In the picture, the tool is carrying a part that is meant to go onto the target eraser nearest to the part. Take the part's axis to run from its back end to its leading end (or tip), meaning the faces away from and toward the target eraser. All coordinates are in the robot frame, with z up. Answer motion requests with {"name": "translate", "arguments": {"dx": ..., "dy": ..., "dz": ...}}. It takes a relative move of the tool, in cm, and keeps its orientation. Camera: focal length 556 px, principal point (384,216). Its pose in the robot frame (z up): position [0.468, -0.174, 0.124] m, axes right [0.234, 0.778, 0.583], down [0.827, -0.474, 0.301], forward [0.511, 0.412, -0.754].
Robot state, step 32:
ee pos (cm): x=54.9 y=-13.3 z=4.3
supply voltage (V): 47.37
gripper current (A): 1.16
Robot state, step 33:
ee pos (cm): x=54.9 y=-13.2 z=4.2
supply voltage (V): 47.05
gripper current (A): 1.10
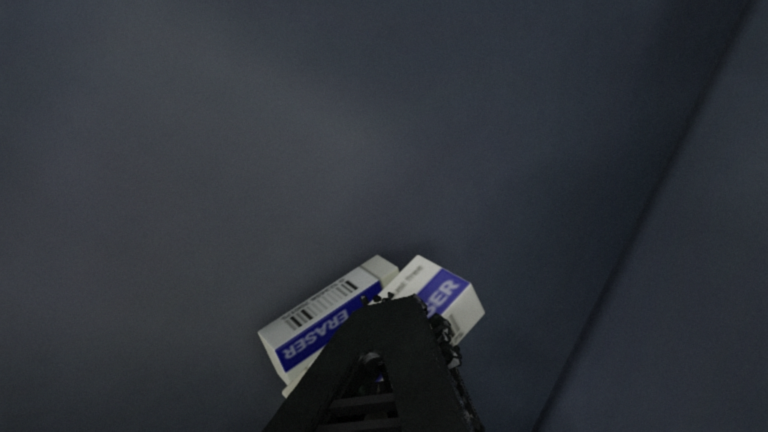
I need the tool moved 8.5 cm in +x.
{"name": "translate", "arguments": {"dx": 8.5, "dy": 0.0, "dz": 0.0}}
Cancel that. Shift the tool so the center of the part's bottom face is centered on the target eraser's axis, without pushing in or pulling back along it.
{"name": "translate", "arguments": {"dx": 2.0, "dy": 0.6, "dz": 0.0}}
